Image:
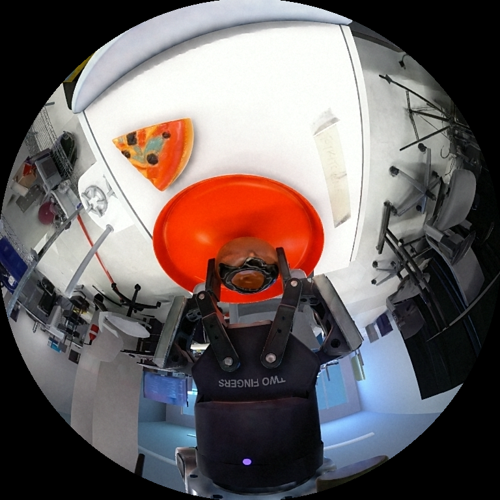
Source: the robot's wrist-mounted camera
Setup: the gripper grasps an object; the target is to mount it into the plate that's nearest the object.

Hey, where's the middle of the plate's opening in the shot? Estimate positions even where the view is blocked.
[238, 259]
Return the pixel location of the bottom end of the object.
[246, 258]
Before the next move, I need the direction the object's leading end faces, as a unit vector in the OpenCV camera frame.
[-0.06, -0.69, 0.72]
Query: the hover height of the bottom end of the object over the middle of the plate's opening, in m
0.0079
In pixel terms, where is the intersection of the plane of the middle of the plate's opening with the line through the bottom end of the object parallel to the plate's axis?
[246, 253]
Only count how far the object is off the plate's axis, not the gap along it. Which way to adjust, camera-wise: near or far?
Far.
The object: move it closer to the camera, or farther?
Farther
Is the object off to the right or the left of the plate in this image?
The right
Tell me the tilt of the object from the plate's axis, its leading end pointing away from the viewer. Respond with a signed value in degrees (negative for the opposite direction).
-0.9
